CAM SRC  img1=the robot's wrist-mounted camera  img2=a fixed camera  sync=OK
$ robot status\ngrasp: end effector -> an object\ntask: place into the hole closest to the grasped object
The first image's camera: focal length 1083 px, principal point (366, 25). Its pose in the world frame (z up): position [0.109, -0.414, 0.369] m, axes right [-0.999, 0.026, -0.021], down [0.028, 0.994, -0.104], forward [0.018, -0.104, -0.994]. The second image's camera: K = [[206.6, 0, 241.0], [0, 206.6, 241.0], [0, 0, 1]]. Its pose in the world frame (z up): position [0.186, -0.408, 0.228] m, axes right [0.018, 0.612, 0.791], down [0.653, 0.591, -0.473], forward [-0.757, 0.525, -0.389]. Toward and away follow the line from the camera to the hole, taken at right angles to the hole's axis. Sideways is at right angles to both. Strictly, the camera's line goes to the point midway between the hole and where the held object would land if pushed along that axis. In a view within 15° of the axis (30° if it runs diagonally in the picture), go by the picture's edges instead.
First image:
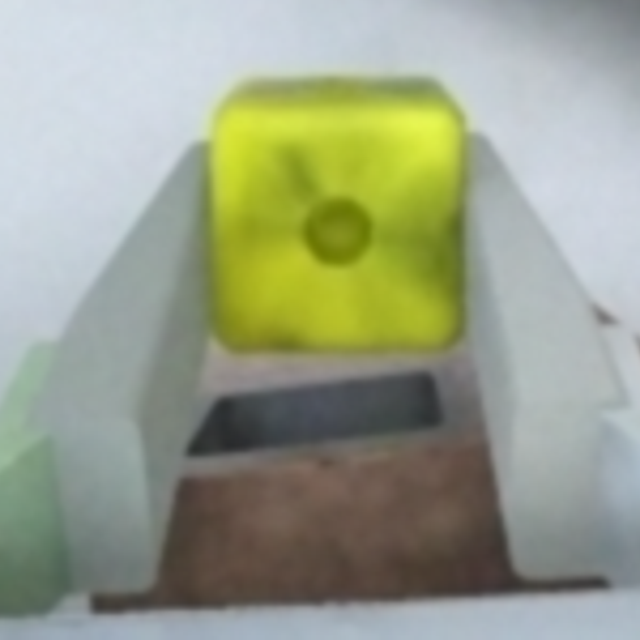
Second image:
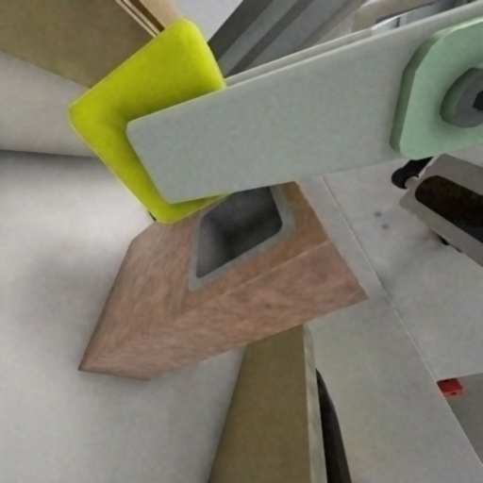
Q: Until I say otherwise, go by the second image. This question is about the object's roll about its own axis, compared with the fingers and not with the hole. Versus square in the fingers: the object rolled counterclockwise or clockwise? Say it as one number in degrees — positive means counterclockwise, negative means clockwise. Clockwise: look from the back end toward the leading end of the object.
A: 2

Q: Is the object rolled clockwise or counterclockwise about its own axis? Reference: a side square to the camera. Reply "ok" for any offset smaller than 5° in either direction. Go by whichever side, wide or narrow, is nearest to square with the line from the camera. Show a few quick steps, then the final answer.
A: Across its leading end, its midline runs from (175, 204) to (257, 161)
Square to the camera, that would run from (174, 209) to (254, 158)
So it's rolled about 15° clockwise
=> clockwise

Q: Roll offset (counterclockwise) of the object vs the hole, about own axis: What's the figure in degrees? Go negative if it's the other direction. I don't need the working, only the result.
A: 2

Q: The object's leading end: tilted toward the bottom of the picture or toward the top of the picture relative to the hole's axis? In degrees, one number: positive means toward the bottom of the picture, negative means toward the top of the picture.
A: 13
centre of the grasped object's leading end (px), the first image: (337, 315)
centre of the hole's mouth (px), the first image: (319, 410)
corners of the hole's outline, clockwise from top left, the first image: (218, 396), (431, 370), (446, 426), (180, 459)
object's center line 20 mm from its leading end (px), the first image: (338, 185)
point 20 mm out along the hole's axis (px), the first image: (305, 278)
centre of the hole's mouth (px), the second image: (232, 222)
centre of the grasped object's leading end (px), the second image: (214, 184)
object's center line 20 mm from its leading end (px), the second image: (178, 127)
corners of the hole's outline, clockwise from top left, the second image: (200, 217), (263, 171), (284, 229), (195, 281)
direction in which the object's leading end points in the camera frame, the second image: [0.46, 0.69, 0.56]
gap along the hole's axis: 14.4 mm
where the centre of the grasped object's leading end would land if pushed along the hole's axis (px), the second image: (239, 209)
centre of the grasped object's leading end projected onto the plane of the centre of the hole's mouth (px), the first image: (348, 412)

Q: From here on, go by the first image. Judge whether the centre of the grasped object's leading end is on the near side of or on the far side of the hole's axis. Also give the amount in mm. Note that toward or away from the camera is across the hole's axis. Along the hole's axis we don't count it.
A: 4.3 mm to the near side

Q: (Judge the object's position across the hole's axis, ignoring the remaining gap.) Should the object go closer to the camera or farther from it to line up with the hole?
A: Farther
